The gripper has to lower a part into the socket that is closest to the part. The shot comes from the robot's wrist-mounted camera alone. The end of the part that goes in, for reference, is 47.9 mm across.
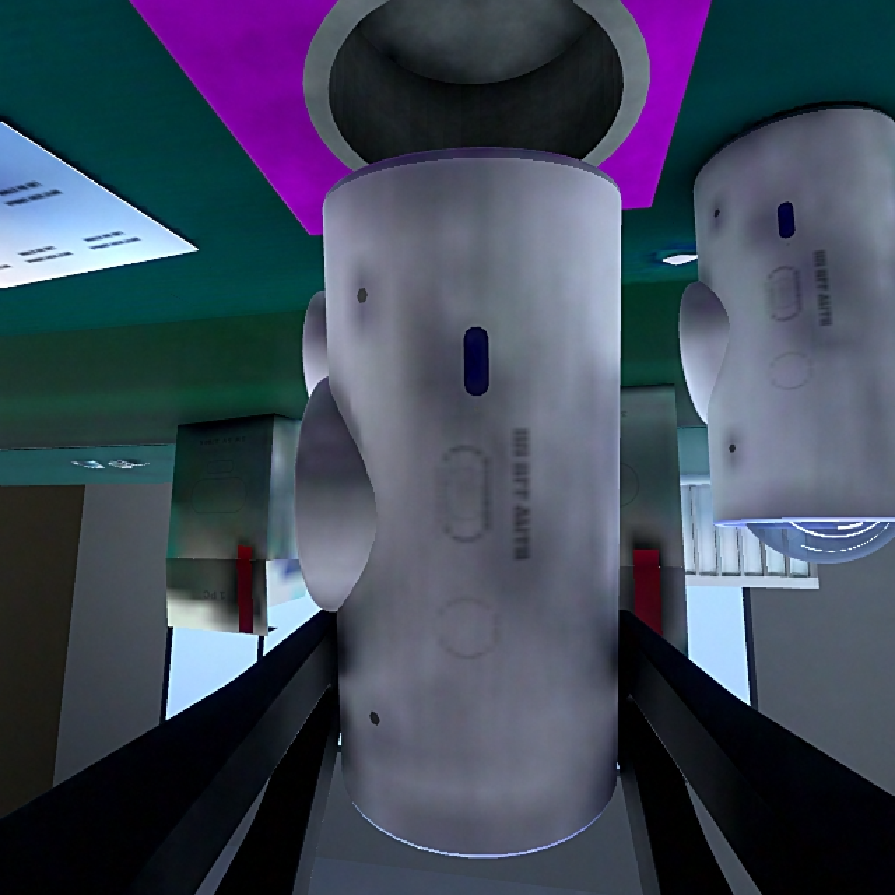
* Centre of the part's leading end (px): [470, 203]
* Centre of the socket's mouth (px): [474, 112]
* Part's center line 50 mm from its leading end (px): [474, 502]
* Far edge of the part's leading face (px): [470, 240]
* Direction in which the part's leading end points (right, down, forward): [-0.02, -1.00, -0.08]
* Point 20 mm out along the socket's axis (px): [474, 220]
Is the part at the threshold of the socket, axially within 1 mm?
No
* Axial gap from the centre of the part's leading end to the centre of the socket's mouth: 17 mm
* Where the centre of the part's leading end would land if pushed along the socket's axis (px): [470, 111]
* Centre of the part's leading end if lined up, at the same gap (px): [474, 203]
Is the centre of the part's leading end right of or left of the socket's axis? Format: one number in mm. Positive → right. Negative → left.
-1
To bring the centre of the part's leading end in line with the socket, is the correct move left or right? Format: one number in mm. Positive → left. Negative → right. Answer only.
-1
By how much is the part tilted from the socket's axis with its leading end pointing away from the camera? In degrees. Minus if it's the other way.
-14
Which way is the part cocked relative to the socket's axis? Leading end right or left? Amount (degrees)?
Left, 1°
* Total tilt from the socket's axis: 14°
